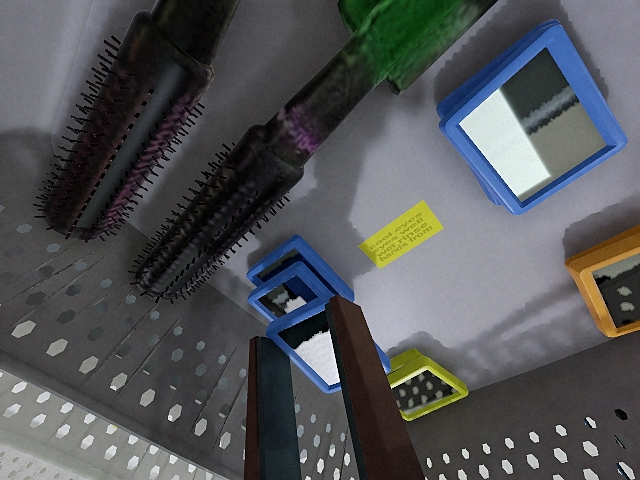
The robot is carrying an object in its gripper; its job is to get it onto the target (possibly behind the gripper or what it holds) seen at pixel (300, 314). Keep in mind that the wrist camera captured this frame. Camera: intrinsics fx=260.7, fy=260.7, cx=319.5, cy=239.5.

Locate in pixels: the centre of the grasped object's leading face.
(329, 341)

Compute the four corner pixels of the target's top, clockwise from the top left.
(244, 299), (298, 266), (356, 329), (302, 353)

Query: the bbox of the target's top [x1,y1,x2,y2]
[244, 266, 356, 353]

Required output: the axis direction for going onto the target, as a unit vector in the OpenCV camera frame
[0.10, -0.48, 0.87]

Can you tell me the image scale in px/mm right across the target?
1.7

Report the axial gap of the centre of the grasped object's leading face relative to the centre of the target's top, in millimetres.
17

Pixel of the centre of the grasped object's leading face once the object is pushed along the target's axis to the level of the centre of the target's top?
(331, 317)

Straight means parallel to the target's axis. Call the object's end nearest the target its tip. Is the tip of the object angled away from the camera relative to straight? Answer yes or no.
yes

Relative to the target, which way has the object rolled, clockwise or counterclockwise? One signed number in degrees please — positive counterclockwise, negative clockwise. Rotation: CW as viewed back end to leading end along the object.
0

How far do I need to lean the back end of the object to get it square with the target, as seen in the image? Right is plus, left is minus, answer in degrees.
2°

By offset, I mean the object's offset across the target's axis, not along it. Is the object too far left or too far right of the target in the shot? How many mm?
Right, 18 mm

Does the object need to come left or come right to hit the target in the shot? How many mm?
Left, 18 mm

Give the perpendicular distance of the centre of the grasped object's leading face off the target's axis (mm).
18
